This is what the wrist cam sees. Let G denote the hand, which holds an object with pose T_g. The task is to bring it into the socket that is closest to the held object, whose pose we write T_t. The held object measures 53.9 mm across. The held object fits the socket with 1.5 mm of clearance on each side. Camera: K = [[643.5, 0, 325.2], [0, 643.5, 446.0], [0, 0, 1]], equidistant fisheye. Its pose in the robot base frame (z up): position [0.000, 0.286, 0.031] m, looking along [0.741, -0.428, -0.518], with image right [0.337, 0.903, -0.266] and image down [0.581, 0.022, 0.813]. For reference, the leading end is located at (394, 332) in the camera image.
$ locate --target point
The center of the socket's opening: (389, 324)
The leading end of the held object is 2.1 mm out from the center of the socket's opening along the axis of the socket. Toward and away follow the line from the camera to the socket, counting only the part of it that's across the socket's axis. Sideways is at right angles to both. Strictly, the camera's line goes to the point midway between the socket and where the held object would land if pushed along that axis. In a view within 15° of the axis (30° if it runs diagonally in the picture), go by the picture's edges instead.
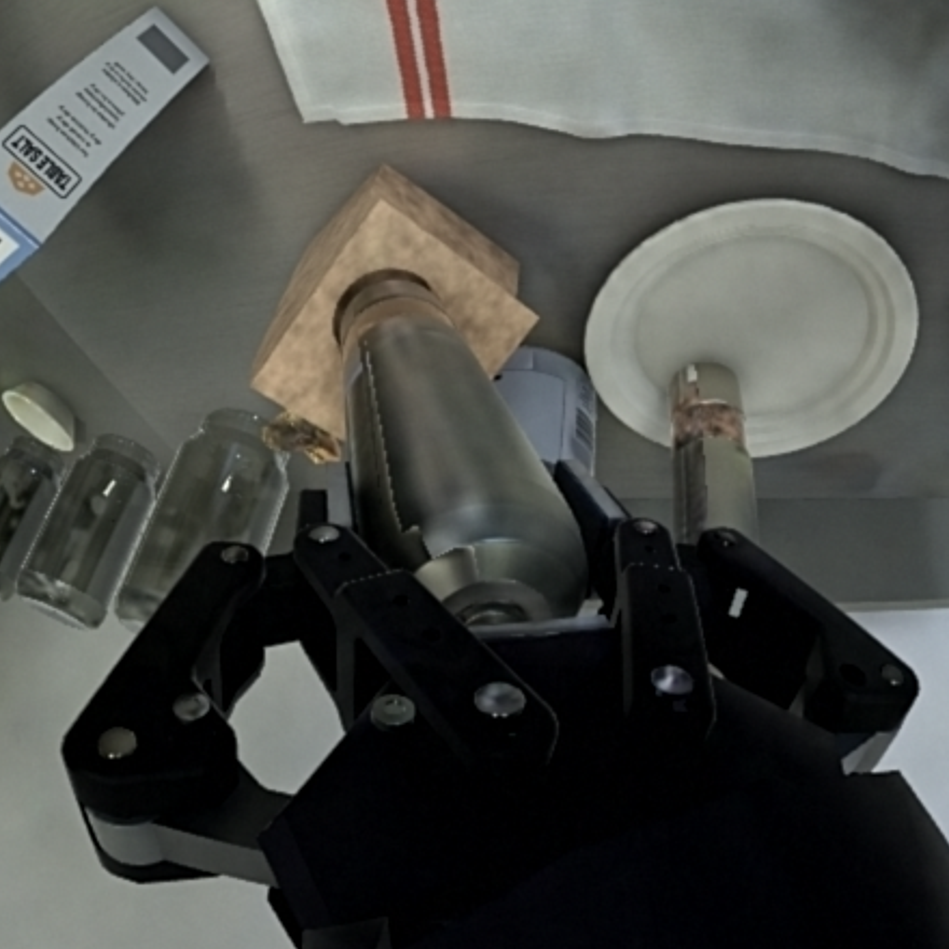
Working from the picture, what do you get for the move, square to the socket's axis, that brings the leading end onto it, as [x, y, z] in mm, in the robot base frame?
[-3.5, -1.4, -0.9]

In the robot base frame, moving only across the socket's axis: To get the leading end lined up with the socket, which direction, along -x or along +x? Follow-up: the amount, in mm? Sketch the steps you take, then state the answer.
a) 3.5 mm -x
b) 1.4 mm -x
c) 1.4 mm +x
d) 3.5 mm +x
Move right ≈ -0.1 mm, along [-0.15, 0.82, -0.55]
Move to the far side ≈ -3.9 mm, along [0.91, 0.34, 0.25]
x: -0.1 × -0.15 + -3.9 × 0.91 = -3.5 mm
Answer: a

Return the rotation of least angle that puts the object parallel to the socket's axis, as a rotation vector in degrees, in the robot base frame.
[-4, 0, -2]

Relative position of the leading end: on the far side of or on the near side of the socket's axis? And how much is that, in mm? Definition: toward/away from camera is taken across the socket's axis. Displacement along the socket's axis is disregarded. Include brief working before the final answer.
Leading end at (394, 332), socket at (389, 324)
Gap along the axis ≈ 2.1 mm
Pushed straight in, it lands at (394, 331)
Its miss has a component of 7.5 px to the far side
Scale that way ≈ 1.92 px/mm
Offset = 7.5 / 1.92 = 3.9 mm
Answer: far side, 3.9 mm

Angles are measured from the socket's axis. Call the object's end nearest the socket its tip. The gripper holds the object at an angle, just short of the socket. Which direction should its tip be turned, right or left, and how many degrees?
Left, 4 degrees

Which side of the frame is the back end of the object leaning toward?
Left
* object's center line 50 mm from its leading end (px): (405, 366)
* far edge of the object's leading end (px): (421, 375)
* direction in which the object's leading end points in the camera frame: [0.00, -0.45, 0.89]
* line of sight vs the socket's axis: 18 degrees
